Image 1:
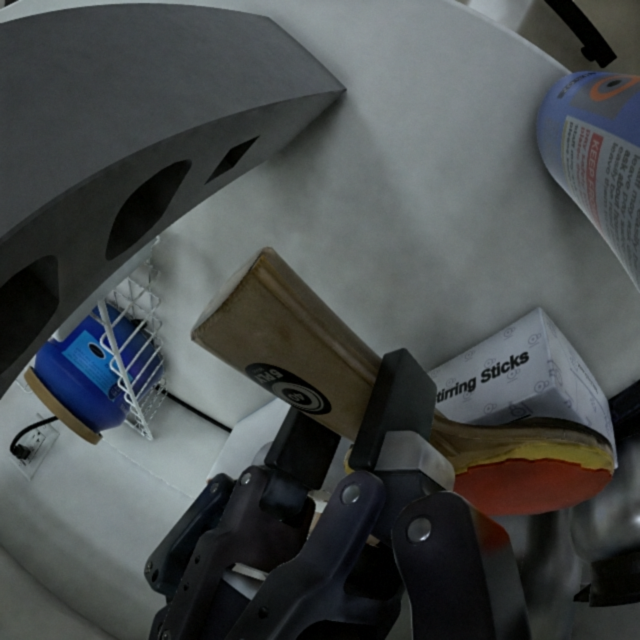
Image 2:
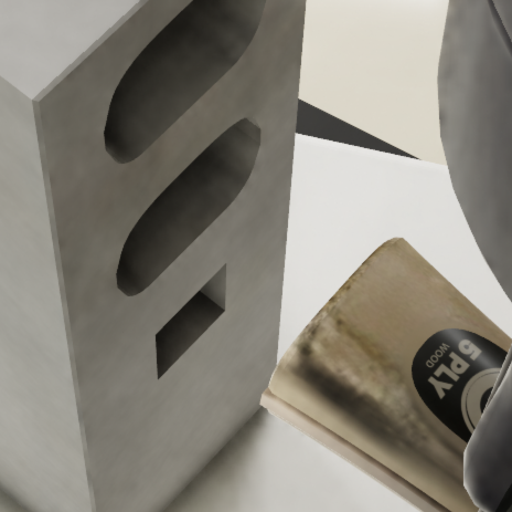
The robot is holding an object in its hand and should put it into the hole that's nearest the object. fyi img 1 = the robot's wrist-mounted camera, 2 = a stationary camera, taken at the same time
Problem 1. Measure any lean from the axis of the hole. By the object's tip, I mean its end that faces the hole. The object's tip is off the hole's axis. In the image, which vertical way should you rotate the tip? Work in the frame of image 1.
Up
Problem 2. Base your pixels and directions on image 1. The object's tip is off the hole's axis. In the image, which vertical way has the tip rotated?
Down
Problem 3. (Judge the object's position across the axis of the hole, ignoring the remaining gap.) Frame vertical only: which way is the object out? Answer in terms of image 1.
Toward the bottom
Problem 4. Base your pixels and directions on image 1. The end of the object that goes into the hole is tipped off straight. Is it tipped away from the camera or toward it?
toward
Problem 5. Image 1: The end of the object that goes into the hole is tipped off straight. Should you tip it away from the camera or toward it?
away
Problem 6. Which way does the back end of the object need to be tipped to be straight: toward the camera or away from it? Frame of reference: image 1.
The back end needs to be tipped toward the camera.
